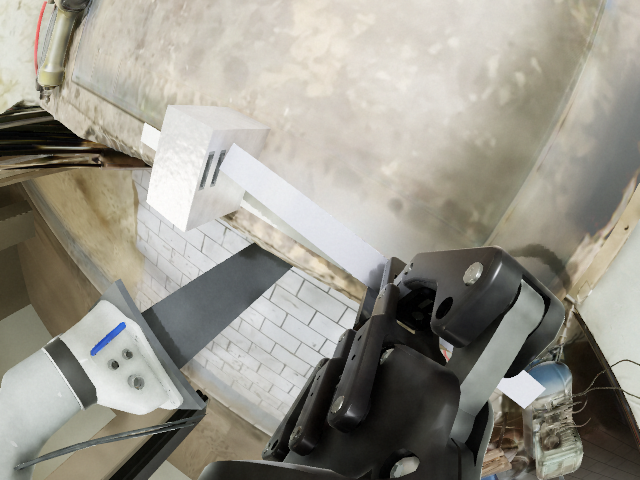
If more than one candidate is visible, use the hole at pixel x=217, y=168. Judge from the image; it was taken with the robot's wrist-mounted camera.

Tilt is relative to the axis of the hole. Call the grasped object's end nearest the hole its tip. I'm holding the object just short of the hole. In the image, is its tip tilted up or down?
Up
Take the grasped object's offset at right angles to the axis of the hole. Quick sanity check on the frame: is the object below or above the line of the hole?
Above
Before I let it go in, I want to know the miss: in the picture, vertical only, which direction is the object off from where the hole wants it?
Up
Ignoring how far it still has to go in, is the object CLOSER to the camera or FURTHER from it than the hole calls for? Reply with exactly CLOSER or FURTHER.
CLOSER
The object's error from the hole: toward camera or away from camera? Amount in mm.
Toward camera, 3.3 mm.
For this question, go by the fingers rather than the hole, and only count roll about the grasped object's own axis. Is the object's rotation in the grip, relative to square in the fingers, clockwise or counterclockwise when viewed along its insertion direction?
Clockwise
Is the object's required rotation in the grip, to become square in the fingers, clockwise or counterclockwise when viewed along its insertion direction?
Counterclockwise
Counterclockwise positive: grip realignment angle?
+11°
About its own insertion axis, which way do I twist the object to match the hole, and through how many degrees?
Counterclockwise, through 12 degrees.
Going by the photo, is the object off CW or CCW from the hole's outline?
It's off 12° CW.
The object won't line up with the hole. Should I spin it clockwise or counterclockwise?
Spin it 12° counterclockwise.
